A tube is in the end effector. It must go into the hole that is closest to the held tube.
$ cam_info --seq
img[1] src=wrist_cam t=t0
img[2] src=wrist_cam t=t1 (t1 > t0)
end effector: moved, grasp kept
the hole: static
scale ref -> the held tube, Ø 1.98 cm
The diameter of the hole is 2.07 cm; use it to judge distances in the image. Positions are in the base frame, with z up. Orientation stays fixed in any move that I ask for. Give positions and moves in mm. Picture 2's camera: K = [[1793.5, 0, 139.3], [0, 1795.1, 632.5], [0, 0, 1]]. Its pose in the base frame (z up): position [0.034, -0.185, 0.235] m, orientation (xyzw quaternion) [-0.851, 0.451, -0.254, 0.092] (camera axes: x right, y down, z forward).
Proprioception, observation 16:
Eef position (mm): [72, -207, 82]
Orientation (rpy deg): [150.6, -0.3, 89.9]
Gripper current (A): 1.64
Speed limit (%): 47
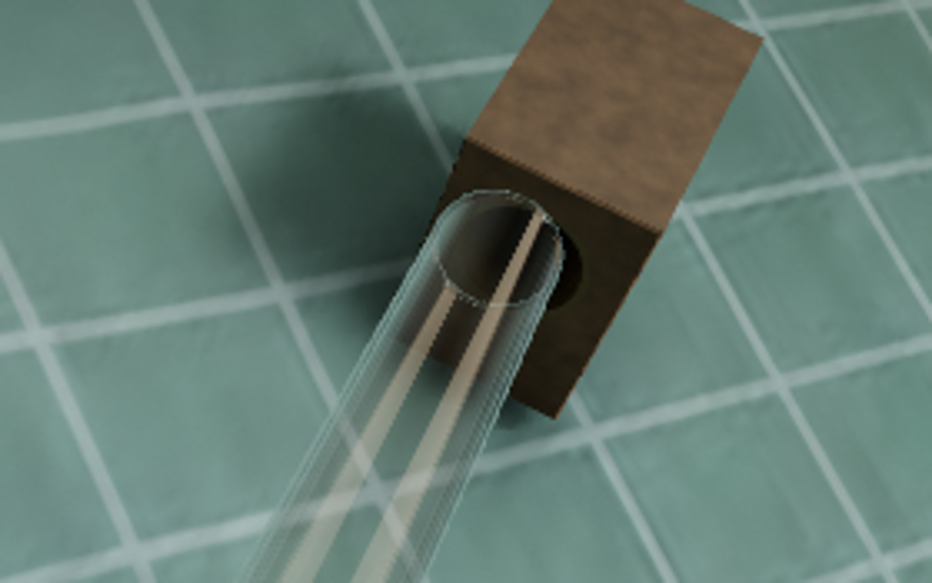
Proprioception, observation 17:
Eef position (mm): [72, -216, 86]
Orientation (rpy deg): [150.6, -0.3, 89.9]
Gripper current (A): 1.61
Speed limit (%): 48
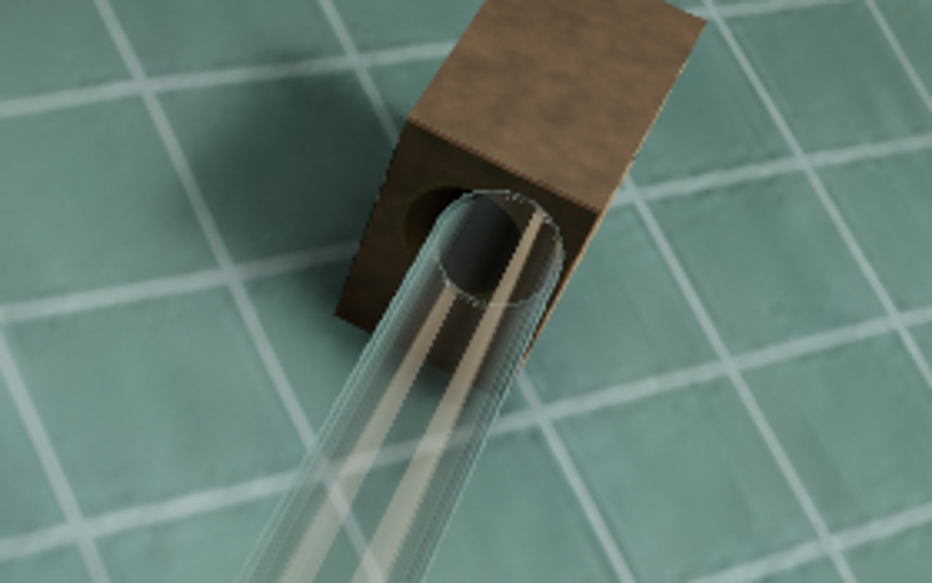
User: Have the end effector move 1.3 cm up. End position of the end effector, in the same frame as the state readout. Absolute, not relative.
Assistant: [72, -216, 99]
